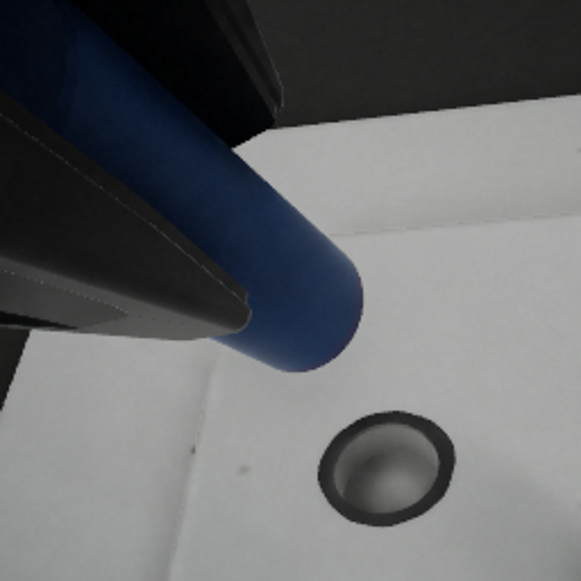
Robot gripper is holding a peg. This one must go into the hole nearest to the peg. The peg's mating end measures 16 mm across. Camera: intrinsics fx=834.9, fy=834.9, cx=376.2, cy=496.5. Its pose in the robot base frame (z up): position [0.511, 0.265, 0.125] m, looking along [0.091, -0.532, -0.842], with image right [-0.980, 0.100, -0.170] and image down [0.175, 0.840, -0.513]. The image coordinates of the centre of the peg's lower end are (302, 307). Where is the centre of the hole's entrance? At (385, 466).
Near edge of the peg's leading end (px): (329, 364)
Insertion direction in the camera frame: [0.17, 0.51, 0.84]
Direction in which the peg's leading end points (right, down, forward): [0.34, 0.07, 0.94]
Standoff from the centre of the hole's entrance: 39.3 mm
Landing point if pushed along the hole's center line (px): (363, 481)
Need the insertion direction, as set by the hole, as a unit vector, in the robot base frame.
[0.00, 0.00, -1.00]
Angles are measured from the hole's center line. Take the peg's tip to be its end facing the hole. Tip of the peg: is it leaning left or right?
Right.
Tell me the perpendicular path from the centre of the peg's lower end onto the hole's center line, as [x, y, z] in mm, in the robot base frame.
[-3.8, -2.0, 0.0]
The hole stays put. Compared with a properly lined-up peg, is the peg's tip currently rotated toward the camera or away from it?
The tip is rotated 22° away from the camera.
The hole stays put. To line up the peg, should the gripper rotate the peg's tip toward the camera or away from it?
Rotate the tip 22° toward the camera.
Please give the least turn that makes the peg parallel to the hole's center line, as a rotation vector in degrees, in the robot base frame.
[24, -14, 0]
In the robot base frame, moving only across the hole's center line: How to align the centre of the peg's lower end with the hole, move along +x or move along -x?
-x
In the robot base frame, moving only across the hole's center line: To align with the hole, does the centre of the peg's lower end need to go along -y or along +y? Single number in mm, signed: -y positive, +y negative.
+2.0
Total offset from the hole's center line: 4.3 mm
